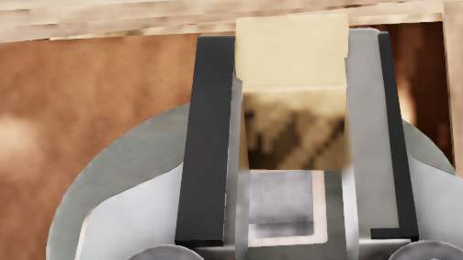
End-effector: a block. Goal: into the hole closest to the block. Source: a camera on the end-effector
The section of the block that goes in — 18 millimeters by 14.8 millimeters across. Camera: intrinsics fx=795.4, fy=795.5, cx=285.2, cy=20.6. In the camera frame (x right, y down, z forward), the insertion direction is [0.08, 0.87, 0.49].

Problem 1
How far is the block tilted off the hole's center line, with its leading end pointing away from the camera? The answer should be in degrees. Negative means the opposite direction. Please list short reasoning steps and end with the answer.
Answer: If it were straight, the block would be seen about 52° from end-on
It's seen about 37° from end-on
Its back end leans 52 - 37 = 15° towards the camera, so its leading end points away from the camera
So: +15
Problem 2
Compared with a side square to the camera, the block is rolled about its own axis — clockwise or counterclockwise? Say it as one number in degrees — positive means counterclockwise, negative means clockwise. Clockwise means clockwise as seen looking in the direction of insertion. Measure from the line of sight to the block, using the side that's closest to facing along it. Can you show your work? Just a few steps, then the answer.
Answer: Across its leading end, its midline runs from (240, 132) to (351, 133)
Square to the camera, that would run from (240, 130) to (351, 135)
So it's rolled about 2° counterclockwise
So: +2
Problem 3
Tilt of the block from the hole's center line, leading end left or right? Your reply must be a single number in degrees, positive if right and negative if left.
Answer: -4
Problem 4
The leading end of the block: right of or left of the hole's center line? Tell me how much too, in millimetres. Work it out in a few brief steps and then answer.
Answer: Leading end at (295, 133), hole at (256, 204)
Gap along the axis ≈ 14.2 mm
Pushed straight in, it lands at (301, 199)
Its miss has a component of 45.6 px right
Scale that way ≈ 5.92 px/mm
Offset = 45.6 / 5.92 = 7.7 mm
So: 7.7 mm right
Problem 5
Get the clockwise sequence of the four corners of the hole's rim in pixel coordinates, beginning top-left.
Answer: (204, 175), (312, 169), (314, 235), (195, 241)
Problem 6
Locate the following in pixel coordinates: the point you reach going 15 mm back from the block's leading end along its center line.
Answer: (298, 71)
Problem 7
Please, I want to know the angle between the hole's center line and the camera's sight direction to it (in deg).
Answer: 48
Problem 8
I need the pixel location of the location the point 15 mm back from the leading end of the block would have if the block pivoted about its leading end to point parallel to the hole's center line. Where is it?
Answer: (288, 53)
